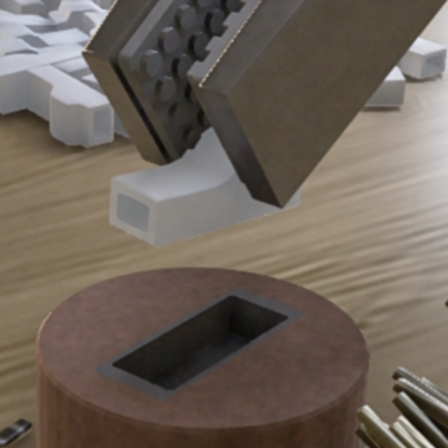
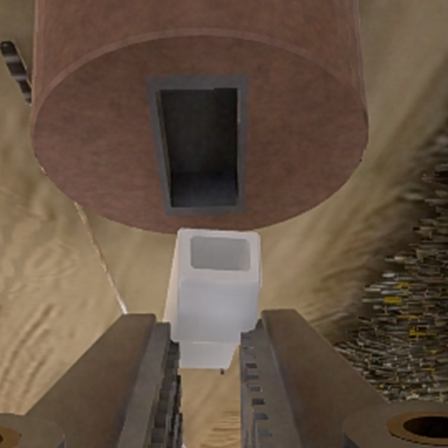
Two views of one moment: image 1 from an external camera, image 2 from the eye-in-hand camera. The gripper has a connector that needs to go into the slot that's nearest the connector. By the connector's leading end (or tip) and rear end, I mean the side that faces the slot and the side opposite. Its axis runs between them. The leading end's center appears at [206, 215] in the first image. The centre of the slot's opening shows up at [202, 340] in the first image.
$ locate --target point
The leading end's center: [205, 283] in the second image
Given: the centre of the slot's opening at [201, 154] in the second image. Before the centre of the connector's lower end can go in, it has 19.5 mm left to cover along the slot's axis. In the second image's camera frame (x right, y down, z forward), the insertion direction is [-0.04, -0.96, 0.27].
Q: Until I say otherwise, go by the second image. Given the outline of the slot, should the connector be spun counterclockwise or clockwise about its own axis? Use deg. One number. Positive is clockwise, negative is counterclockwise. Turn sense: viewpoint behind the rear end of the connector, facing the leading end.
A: -9
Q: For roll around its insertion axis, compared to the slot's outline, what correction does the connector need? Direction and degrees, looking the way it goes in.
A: Counterclockwise 9°
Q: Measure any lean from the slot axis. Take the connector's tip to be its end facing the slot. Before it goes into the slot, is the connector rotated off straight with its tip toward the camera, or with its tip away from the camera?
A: It's rotated with its tip away from the camera.
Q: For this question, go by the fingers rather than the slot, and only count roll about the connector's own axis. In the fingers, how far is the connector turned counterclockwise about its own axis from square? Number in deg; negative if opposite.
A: -8
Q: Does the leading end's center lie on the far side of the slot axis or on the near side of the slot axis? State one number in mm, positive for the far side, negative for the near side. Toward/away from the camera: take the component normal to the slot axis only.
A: 0
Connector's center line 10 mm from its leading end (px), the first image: [211, 145]
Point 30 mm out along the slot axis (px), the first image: [210, 141]
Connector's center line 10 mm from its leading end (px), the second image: [207, 351]
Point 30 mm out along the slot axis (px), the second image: [206, 356]
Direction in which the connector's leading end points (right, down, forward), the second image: [-0.04, -0.95, 0.32]
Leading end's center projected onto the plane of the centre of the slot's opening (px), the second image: [202, 156]
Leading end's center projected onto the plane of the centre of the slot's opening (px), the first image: [201, 341]
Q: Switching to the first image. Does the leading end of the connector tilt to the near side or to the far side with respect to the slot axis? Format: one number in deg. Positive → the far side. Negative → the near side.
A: -3
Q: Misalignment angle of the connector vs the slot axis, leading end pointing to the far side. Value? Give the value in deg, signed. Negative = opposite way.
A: -3
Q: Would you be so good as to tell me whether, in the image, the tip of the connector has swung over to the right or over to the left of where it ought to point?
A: It has swung 2° over to the left.
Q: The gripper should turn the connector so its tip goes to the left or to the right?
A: So the tip goes to the right.
